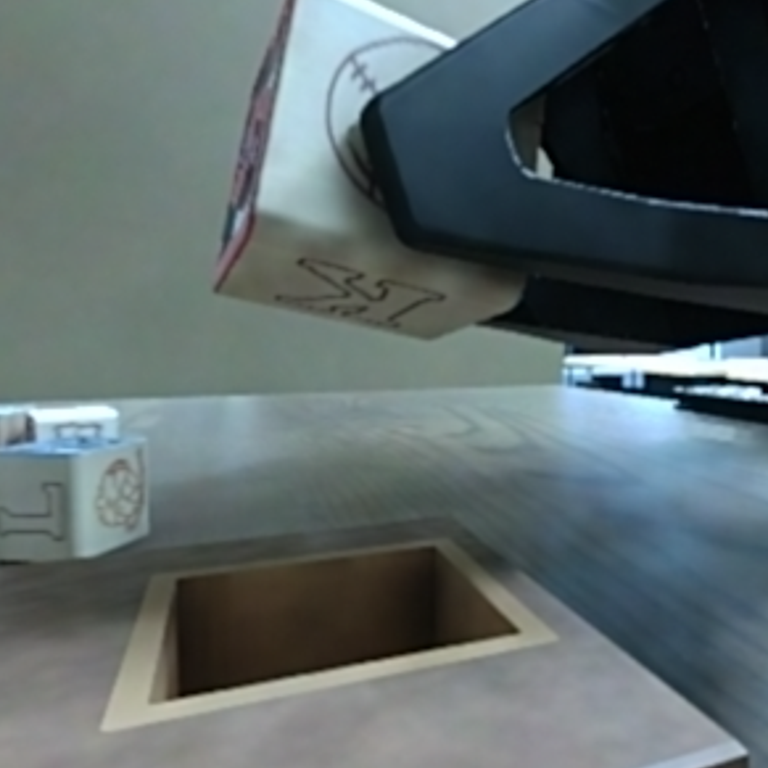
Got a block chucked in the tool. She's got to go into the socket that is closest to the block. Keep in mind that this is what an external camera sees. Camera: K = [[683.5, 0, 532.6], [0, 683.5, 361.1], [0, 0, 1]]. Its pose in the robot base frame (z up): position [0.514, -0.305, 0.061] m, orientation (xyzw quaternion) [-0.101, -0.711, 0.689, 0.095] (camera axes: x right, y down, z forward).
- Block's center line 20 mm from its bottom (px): (380,152)
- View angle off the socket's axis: 69.6 deg
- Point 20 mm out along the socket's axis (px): (328,419)
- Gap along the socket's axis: 33.2 mm
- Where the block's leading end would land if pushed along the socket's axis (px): (360,571)
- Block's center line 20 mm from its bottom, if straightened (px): (355,136)
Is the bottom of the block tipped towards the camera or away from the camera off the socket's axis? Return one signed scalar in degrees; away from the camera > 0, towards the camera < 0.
-11.8
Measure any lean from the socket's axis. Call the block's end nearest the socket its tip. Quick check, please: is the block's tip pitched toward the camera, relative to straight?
Yes
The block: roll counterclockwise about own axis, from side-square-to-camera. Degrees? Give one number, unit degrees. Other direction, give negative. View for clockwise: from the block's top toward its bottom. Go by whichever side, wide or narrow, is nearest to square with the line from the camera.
14.9
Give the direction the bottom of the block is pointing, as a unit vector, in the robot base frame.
[0.16, 0.20, -0.97]
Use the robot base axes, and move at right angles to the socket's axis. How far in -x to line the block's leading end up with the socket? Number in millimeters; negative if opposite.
-3.4
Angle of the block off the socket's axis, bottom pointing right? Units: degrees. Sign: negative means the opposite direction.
-9.3
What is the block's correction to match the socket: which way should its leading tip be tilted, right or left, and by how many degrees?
Right, 9.3 degrees
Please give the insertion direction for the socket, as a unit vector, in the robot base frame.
[0.00, 0.00, -1.00]
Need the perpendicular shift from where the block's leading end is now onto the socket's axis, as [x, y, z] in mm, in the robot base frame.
[3.4, 9.8, 0.0]
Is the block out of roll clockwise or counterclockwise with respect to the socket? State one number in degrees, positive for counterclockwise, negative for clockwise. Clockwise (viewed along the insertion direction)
6.9
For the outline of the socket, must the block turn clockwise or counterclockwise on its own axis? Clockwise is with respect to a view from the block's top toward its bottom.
Clockwise
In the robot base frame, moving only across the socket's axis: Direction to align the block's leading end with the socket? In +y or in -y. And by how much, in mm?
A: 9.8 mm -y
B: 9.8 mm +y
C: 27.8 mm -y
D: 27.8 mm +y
B
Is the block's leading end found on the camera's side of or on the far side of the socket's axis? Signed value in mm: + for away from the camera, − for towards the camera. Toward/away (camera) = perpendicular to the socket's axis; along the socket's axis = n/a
9.8
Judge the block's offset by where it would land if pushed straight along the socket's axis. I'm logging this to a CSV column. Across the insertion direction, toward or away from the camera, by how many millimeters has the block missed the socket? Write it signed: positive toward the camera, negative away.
-9.8
